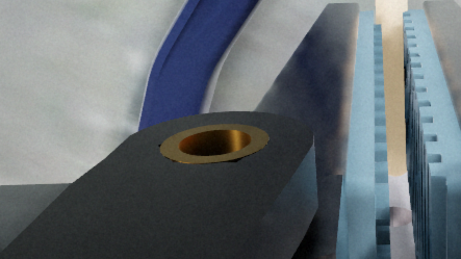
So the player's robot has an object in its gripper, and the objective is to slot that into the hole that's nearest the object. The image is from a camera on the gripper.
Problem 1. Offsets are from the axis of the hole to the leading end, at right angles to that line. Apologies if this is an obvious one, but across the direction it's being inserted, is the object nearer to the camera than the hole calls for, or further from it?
nearer
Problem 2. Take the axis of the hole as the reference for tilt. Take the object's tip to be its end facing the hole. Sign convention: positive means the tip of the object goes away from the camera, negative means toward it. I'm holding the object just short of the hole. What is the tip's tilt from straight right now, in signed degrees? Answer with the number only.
-3.7
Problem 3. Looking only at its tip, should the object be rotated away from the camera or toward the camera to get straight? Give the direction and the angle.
Away from the camera, 3.7°
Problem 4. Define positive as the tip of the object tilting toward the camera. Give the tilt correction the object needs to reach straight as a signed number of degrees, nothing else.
-3.7
